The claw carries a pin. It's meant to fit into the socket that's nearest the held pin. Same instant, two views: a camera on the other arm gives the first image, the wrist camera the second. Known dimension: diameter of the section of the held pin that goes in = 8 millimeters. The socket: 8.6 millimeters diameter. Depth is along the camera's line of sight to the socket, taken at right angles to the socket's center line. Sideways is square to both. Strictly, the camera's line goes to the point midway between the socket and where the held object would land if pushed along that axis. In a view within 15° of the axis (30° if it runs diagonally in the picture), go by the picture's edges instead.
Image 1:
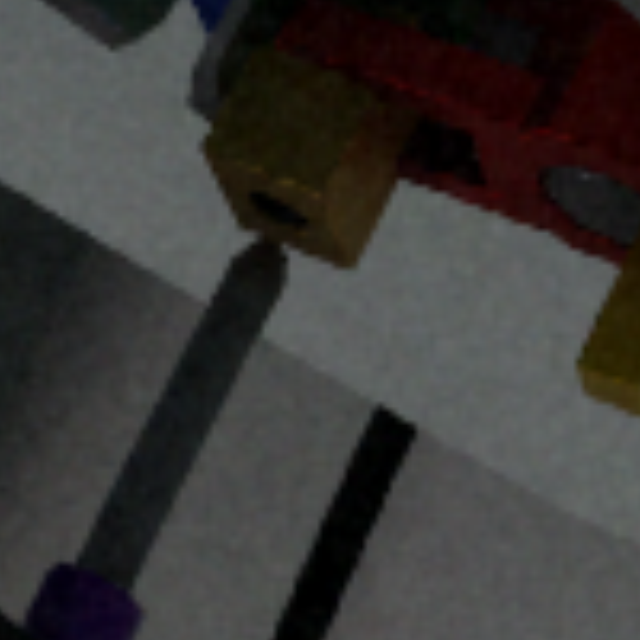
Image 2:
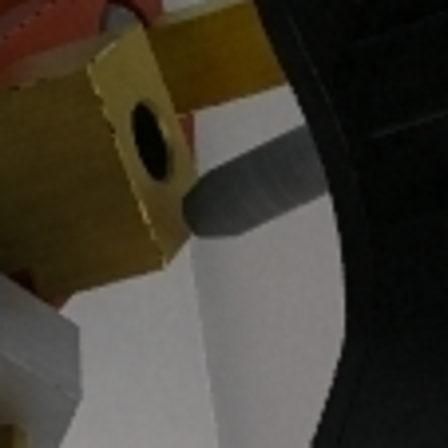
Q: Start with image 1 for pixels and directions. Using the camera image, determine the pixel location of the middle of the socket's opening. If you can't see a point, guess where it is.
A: (277, 212)

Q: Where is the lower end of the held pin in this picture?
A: (271, 248)

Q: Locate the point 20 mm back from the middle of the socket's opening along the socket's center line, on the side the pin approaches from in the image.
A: (208, 347)

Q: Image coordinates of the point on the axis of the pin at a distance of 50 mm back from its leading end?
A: (104, 574)

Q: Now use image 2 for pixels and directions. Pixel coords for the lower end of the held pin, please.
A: (191, 218)

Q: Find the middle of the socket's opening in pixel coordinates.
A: (152, 141)

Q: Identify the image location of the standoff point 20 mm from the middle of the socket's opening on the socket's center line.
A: (317, 92)

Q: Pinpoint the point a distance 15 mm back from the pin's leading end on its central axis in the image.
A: (308, 162)

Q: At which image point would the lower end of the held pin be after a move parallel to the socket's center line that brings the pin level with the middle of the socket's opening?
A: (176, 222)

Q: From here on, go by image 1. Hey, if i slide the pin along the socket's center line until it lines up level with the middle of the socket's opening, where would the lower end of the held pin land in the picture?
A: (277, 236)

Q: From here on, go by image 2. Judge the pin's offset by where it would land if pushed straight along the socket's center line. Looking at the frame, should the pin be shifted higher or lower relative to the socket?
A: Higher

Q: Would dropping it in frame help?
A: No

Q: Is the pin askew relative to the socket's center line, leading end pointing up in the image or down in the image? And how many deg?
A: down, 9°

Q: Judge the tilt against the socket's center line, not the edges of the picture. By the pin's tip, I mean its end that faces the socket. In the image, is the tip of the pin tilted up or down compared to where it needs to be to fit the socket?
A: down
